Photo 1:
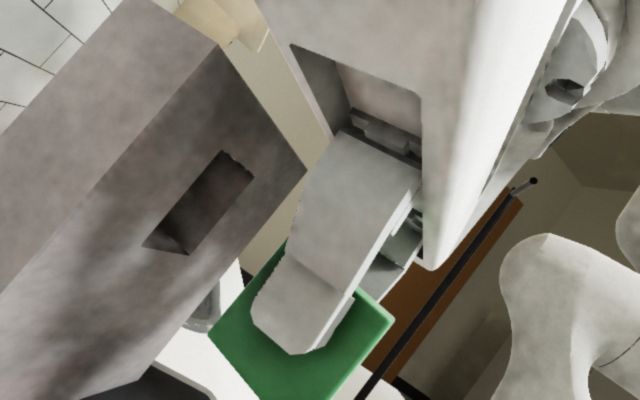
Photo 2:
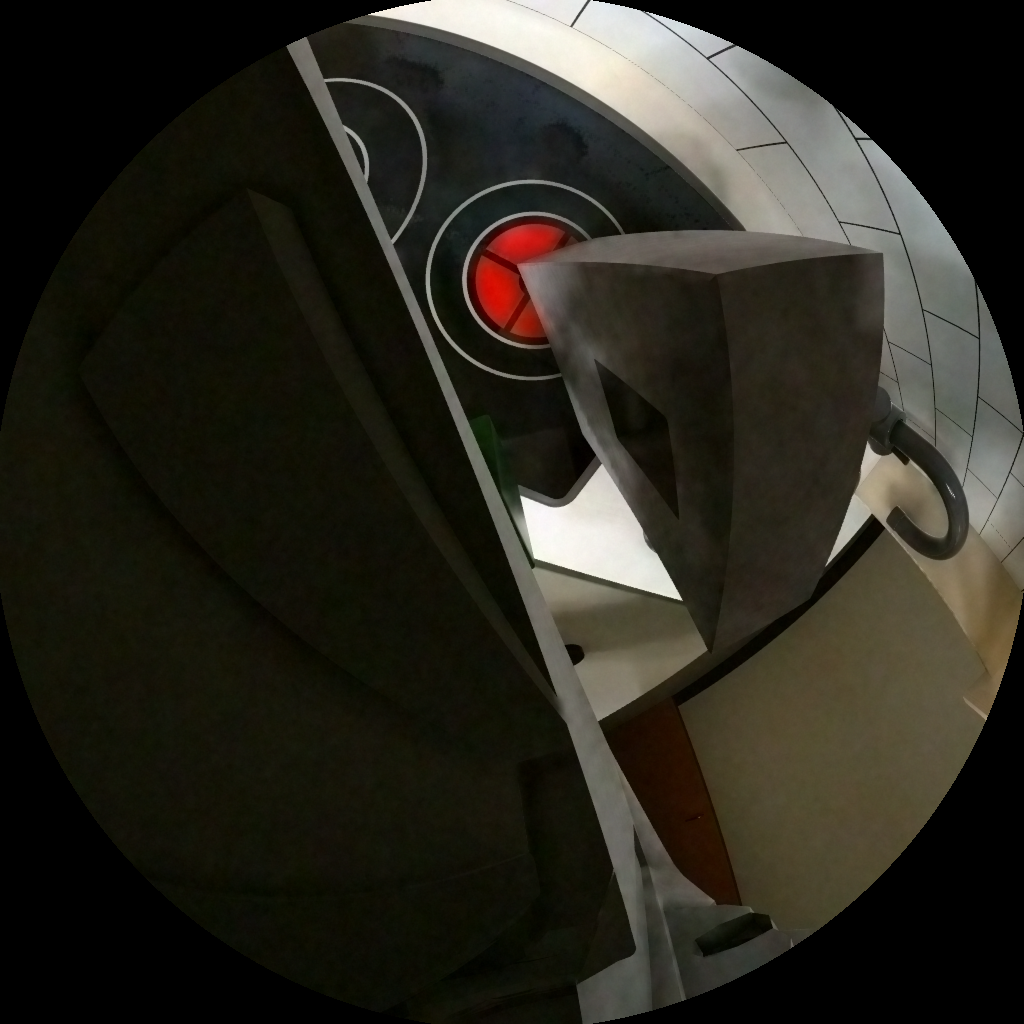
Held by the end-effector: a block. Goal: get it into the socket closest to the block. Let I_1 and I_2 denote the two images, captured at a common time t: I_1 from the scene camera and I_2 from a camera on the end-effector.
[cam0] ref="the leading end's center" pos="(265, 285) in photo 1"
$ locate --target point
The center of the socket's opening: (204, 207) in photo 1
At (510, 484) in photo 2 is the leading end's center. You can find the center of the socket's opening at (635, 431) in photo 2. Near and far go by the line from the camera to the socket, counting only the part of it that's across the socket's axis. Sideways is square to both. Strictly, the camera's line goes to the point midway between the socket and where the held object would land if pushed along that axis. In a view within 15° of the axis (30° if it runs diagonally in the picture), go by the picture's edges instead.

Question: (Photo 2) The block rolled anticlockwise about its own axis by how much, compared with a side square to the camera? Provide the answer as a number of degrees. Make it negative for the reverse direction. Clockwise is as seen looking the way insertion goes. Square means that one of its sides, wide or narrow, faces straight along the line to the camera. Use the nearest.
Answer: -35
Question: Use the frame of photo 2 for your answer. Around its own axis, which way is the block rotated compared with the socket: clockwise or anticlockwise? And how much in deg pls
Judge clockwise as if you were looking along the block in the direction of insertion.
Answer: 0°
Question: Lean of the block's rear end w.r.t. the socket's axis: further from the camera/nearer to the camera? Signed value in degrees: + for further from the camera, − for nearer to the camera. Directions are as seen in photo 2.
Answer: -1
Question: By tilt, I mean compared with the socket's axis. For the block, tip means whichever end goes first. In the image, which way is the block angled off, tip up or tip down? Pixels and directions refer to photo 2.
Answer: Tip down
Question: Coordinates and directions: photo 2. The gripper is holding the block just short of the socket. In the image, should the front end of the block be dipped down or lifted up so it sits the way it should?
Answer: up
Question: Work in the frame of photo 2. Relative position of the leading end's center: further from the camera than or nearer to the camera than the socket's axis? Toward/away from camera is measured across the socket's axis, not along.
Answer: further
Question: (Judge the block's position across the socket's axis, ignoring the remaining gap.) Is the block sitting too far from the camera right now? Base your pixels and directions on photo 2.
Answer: Yes
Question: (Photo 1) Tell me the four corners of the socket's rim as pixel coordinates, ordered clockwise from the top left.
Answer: (222, 148), (255, 176), (189, 255), (139, 246)
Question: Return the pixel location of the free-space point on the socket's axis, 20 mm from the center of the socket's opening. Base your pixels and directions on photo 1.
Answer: (244, 243)
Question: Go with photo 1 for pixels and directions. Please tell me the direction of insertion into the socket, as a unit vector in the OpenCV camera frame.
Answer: [-0.75, -0.57, 0.32]
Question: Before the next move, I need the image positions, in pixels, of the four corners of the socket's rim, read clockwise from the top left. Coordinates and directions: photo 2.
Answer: (593, 357), (667, 418), (679, 521), (617, 438)
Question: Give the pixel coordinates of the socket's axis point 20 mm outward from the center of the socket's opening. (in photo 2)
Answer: (558, 462)
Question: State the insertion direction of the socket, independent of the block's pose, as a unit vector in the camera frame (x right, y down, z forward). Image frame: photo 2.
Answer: [0.91, -0.38, -0.14]
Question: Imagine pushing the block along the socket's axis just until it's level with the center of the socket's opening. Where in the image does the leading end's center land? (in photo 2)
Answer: (628, 434)
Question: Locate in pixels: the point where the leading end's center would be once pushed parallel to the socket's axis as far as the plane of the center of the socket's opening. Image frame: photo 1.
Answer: (199, 224)
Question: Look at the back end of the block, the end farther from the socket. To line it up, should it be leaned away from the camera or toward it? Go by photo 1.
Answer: Away
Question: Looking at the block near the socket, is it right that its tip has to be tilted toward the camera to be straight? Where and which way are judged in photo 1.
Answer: Yes
